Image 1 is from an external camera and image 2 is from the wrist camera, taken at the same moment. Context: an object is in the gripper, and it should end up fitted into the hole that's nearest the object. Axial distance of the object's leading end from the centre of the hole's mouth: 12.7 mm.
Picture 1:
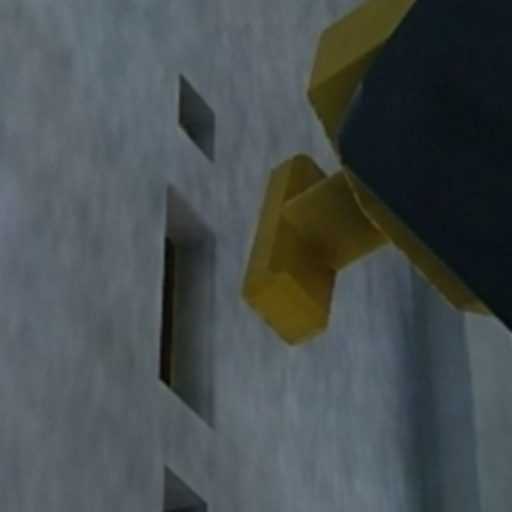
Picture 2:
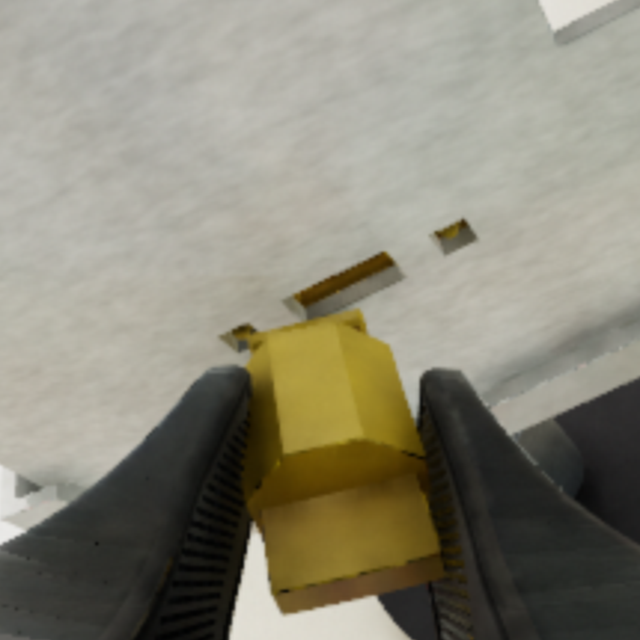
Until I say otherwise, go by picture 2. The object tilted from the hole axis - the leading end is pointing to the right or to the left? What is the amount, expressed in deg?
left, 1.7°
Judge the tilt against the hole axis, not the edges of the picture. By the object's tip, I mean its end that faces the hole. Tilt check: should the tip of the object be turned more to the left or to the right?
right
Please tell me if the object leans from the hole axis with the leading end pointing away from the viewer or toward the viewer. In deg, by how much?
away, 13.7°
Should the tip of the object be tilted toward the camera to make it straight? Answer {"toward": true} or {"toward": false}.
{"toward": true}
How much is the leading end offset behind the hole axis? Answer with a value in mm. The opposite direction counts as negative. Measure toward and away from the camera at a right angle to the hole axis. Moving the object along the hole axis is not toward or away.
-5.6
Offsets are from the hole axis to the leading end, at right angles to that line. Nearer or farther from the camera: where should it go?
farther
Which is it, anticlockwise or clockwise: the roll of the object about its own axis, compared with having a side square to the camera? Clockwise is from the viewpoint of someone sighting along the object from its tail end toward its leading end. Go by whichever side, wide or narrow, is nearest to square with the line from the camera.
anticlockwise
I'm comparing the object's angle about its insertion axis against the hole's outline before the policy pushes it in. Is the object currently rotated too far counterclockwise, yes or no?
No.
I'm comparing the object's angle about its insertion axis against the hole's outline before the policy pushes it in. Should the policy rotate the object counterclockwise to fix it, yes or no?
Yes.
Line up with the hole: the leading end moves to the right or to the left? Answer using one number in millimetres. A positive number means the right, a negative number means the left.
7.8
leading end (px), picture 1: x=276, y=258
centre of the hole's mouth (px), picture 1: x=191, y=301
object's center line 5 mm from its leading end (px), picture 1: x=325, y=229
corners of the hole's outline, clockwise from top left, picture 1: x=170, y=186, x=216, y=236, x=213, y=423, x=163, y=374
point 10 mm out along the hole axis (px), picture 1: x=292, y=272
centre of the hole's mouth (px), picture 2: x=344, y=290
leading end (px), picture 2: x=307, y=333
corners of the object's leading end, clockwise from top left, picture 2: x=246, y=331, x=360, y=304, x=367, y=334, x=256, y=361
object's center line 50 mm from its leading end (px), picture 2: x=357, y=571
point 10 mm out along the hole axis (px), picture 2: x=352, y=332
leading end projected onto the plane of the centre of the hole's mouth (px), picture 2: x=299, y=278
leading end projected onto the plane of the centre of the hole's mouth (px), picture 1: x=142, y=297
